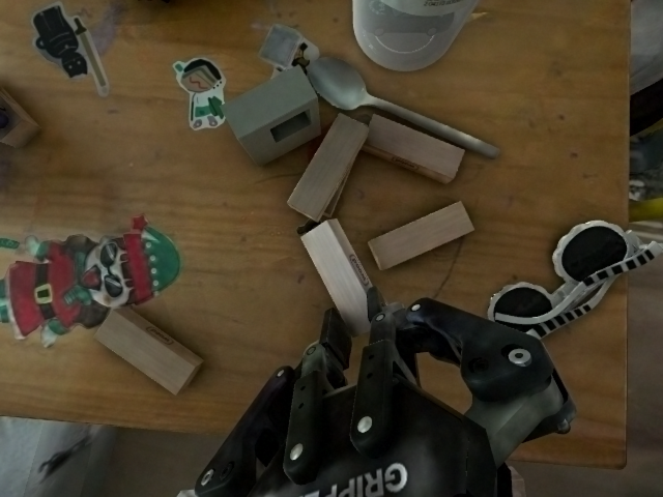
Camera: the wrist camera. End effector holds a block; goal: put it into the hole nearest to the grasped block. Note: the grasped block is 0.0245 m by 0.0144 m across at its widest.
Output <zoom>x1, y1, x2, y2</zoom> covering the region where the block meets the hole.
<zoom>140, 60, 470, 390</zoom>
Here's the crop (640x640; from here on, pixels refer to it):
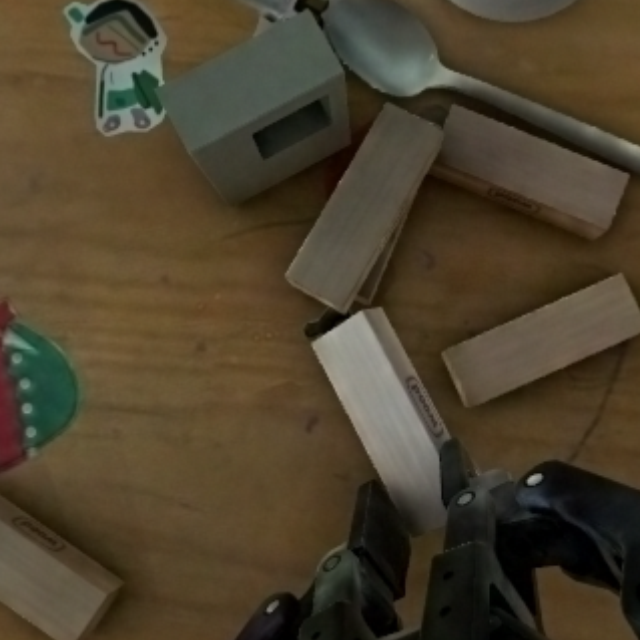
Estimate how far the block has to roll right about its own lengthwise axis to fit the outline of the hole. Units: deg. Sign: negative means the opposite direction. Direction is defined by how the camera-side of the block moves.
31
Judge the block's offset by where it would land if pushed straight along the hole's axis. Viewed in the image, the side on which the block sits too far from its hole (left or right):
Left
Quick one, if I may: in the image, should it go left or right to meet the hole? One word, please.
right
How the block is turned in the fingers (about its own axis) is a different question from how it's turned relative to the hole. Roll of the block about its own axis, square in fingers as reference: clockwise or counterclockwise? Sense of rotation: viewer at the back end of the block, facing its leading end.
counterclockwise
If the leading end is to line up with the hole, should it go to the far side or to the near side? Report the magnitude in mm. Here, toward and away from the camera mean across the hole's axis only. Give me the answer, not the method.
1.6 mm to the far side
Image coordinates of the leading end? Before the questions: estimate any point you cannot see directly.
(345, 324)
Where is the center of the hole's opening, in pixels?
(294, 128)
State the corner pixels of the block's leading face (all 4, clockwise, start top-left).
(309, 343), (362, 309), (381, 306), (331, 338)
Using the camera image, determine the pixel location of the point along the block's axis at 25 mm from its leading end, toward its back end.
(379, 387)
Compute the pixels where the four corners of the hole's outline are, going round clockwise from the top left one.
(251, 134), (328, 93), (332, 123), (263, 160)
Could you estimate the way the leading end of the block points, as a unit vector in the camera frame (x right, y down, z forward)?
[-0.47, -0.88, 0.08]
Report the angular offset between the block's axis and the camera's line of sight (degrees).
81
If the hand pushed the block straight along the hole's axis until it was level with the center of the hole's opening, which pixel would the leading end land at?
(250, 151)
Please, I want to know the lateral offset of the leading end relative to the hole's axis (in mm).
17.7
